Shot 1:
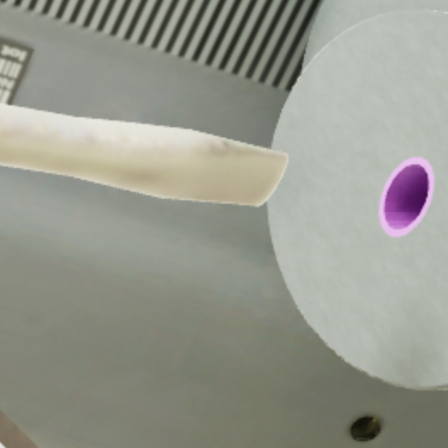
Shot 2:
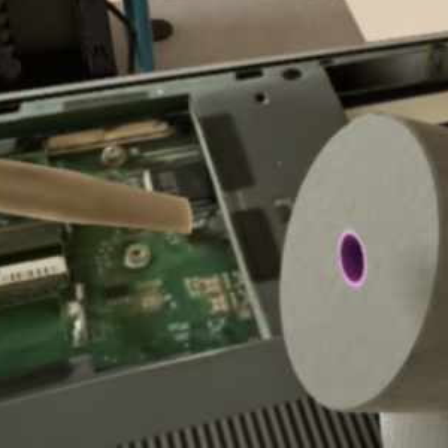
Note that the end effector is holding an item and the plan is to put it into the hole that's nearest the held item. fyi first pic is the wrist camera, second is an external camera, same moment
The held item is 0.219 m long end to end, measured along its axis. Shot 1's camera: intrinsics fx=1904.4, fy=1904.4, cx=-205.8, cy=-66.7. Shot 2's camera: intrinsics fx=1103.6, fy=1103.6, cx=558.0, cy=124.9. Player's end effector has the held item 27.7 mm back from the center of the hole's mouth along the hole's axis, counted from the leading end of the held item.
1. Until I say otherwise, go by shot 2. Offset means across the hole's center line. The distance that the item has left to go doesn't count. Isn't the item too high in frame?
Yes
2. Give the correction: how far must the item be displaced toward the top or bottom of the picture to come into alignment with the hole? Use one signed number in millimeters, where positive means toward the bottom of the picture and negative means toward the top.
+3.1 mm
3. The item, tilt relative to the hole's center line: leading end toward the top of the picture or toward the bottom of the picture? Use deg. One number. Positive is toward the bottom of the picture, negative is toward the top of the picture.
1
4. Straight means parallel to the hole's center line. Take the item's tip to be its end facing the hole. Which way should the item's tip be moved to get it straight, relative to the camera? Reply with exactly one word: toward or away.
away
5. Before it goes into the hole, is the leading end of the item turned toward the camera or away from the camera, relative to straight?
toward
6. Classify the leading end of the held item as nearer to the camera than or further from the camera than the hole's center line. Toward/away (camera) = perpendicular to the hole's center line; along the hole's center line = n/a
further
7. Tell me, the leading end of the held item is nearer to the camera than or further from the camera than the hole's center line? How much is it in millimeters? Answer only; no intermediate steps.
further, 1.3 mm
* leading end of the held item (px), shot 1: (273, 180)
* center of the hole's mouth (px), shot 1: (406, 196)
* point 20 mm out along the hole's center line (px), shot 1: (299, 194)
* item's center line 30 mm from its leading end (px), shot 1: (88, 152)
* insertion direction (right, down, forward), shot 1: [0.83, 0.09, 0.54]
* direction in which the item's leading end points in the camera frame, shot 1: [0.82, 0.17, 0.54]
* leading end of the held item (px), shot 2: (189, 215)
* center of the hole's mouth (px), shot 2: (352, 258)
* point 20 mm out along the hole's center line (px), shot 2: (237, 243)
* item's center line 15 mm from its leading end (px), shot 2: (83, 199)
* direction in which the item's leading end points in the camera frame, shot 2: [0.79, 0.20, 0.58]
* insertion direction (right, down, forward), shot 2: [0.74, 0.19, 0.64]
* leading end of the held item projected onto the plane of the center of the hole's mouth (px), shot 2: (350, 238)
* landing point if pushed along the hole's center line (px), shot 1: (424, 184)
